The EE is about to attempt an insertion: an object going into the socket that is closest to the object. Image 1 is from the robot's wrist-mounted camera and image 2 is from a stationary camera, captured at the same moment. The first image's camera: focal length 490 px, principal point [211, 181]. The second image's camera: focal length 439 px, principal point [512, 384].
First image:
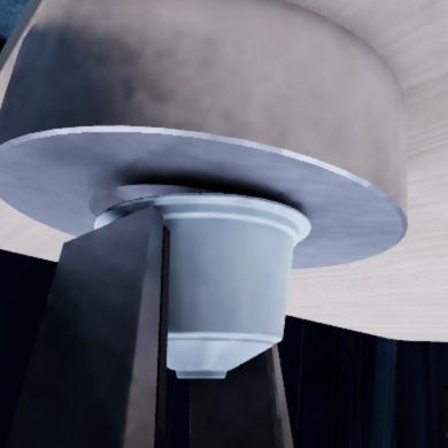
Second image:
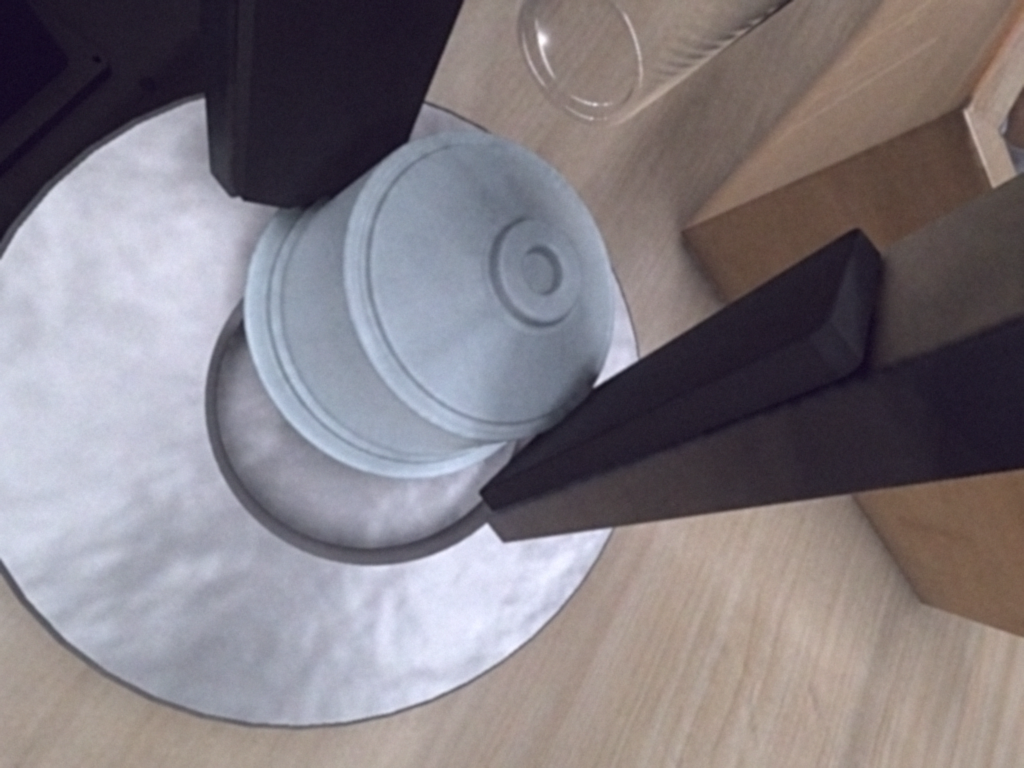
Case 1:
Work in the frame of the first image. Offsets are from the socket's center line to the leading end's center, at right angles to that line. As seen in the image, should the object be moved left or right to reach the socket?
Left
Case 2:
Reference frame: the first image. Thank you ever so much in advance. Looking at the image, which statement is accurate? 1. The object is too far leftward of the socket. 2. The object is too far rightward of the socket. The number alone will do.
2
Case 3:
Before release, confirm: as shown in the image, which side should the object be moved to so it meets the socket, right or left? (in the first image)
Left
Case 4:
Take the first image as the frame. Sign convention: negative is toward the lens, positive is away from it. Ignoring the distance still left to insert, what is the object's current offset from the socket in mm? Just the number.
-13.6
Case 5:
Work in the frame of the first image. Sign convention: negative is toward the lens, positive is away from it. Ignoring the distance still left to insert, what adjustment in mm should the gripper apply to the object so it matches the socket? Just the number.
13.6
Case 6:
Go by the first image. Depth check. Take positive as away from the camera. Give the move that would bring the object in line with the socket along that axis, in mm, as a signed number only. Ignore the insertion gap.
+13.6
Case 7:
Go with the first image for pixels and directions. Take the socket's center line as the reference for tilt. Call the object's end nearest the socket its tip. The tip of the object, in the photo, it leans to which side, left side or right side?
left
